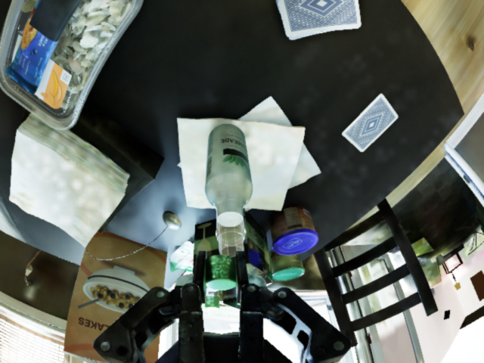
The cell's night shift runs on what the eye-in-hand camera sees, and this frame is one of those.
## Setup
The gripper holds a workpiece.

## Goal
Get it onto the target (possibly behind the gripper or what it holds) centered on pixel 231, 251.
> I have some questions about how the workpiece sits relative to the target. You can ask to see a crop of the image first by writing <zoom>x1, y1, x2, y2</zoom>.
<zoom>180, 220, 280, 320</zoom>
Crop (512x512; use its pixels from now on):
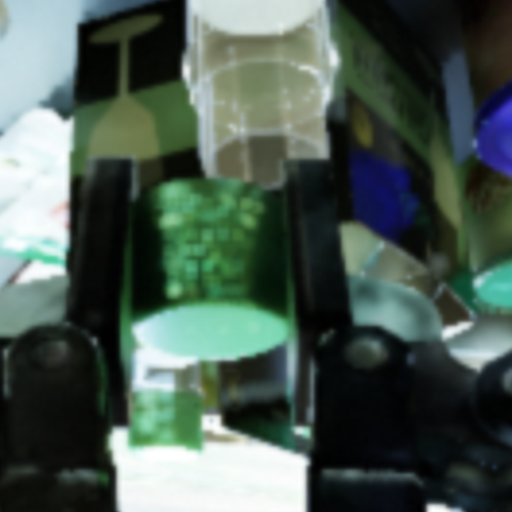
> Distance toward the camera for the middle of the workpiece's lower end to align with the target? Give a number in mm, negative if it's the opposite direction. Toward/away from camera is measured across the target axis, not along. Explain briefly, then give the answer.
Leading end at [206, 217], target at [266, 161]
Gap along the axis ≈ 7.7 mm
Pushed straight on, it lands at [205, 173]
Its miss has a component of 10.3 px away from the camera
Scale that way ≈ 2.89 px/mm
Offset = 10.3 / 2.89 = 3.6 mm
Final answer: 3.6
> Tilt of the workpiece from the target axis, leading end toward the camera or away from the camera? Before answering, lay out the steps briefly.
If it were straight, the workpiece would be seen about 65° from end-on
It's seen about 61° from end-on
Its back end leans 65 - 61 = 4° toward the camera, so its leading end points away from the camera
Final answer: Away
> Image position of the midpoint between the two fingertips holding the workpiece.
[210, 202]
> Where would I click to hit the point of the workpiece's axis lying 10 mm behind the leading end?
[208, 274]
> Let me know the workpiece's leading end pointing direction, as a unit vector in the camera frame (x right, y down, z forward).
[-0.08, -0.65, 0.76]
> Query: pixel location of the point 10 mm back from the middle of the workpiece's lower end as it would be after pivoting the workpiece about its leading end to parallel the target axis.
[208, 276]
